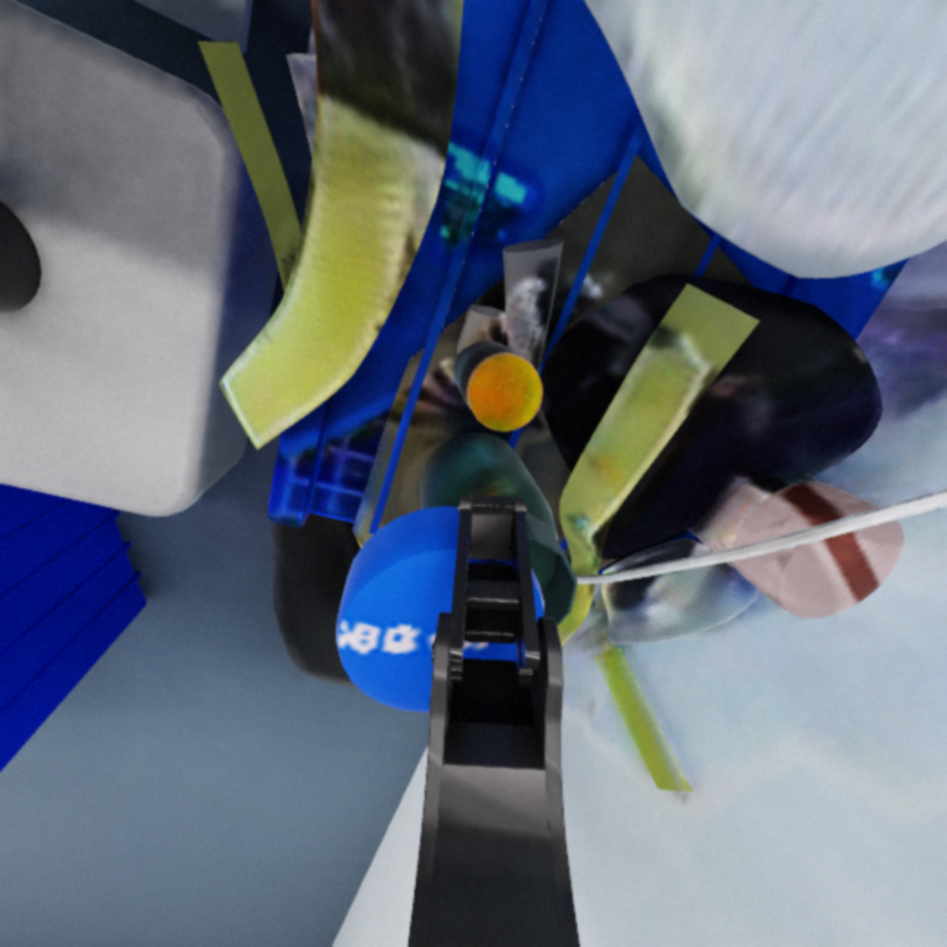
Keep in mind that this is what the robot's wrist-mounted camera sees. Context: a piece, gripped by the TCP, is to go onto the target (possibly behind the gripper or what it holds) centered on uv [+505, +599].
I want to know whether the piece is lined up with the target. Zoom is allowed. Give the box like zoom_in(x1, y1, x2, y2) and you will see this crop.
zoom_in(100, 340, 620, 860)
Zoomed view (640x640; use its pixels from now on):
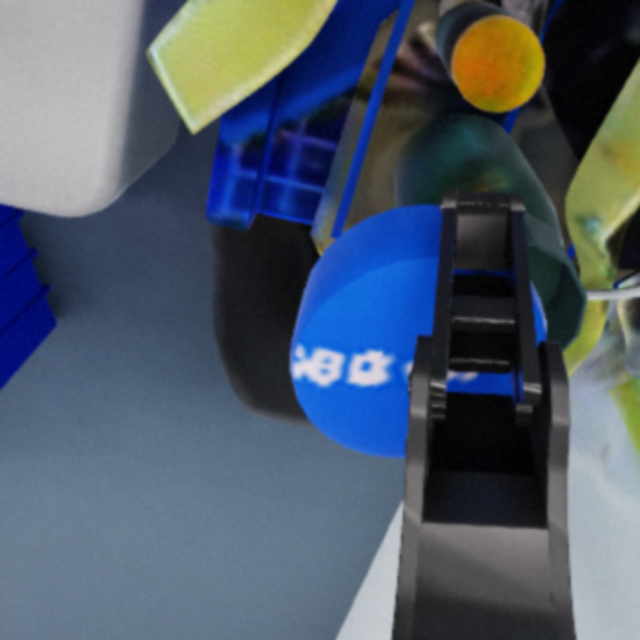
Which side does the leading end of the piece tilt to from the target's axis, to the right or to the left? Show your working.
Leading end at (418, 304)
10 mm back along its center line: (422, 325)
If it were straight, that would be at (420, 325)
The difference has a component of 1.7 px to the right
At about 3.24 px/mm, that's 1.7 / 3.24 = 0.5 mm
Its back end leans asin(0.5 / 10) = 3° that way, so its leading end points to the left
=> left
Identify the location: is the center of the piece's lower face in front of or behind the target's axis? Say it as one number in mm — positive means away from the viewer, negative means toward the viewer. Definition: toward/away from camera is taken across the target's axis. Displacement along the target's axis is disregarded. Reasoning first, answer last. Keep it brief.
Leading end at (418, 304), target at (499, 318)
Gap along the axis ≈ 8.7 mm
Pushed straight on, it lands at (417, 288)
Its miss has a component of 47.1 px toward the viewer
Scale that way ≈ 2.24 px/mm
Offset = 47.1 / 2.24 = 21.0 mm
=> -21.0
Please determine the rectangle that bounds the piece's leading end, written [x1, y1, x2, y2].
[303, 205, 525, 390]
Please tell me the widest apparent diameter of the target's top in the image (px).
180
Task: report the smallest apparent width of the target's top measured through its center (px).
139
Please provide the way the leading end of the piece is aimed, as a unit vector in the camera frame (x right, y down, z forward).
[-0.18, -0.37, 0.91]
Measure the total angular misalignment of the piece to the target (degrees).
3
